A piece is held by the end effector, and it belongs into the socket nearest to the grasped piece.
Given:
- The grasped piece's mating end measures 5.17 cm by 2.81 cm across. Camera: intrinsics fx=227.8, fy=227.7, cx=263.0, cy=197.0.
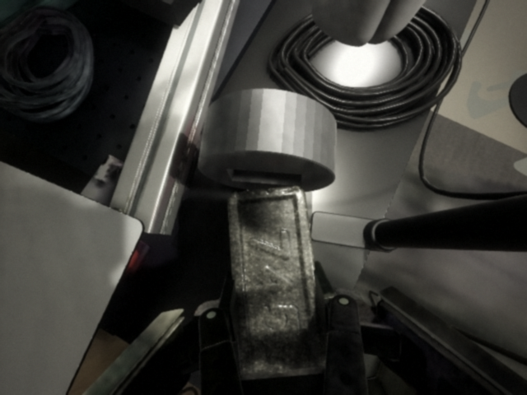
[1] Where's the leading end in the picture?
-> (265, 191)
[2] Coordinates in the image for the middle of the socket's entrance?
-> (265, 178)
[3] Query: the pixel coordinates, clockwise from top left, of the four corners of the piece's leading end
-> (230, 190), (298, 182), (294, 192), (237, 198)
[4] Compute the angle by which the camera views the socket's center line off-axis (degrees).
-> 74
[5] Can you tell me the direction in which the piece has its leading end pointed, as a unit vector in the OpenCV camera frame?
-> [-0.10, -0.97, 0.20]
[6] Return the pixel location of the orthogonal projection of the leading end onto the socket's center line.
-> (264, 190)
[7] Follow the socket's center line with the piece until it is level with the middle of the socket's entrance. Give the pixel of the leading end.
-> (266, 179)
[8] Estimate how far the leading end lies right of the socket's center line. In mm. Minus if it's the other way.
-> 0.6
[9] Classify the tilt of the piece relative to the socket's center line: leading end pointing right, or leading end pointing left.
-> left
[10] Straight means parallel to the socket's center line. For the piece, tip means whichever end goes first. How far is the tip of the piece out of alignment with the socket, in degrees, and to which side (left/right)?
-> 11 degrees, left
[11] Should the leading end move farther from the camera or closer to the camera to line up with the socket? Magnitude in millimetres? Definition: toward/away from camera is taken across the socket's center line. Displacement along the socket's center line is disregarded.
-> Unclear from this view: somewhere between 8.0 mm closer and 3.0 mm farther. A closer look or another angle would help.
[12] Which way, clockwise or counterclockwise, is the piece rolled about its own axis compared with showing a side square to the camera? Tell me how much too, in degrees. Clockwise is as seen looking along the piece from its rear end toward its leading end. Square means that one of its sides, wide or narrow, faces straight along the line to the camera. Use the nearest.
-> 1° counterclockwise
